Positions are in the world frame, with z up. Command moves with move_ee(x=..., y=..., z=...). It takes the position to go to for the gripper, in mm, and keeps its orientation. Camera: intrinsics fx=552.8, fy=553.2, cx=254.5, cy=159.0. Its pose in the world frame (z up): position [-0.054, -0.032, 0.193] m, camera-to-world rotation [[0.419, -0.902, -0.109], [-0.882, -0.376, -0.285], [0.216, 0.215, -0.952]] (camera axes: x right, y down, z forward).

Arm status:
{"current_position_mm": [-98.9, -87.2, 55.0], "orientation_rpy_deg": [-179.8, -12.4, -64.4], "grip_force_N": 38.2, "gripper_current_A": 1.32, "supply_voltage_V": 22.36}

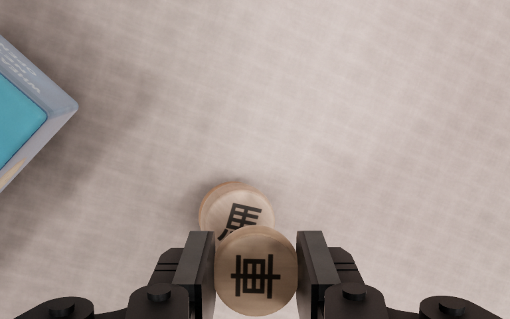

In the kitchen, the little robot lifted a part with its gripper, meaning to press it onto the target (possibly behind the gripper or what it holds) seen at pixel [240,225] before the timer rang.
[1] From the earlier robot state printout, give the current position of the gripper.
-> [-98.9, -87.2, 55.0]
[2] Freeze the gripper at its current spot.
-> move_ee(x=-98.9, y=-87.2, z=55.0)
